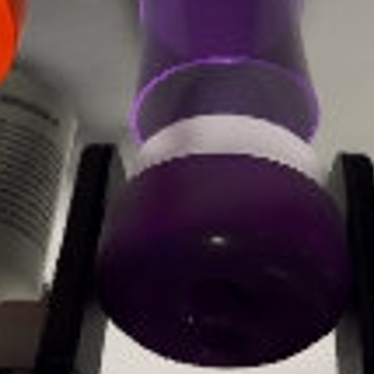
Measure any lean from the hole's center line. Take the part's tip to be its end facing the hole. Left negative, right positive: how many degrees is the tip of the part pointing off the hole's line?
4°
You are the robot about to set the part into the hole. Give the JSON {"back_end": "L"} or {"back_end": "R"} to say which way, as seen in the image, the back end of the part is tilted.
{"back_end": "L"}
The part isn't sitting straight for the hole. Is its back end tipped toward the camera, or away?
Toward
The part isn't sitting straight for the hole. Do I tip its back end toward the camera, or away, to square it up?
Away
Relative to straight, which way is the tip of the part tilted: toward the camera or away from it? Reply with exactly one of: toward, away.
away
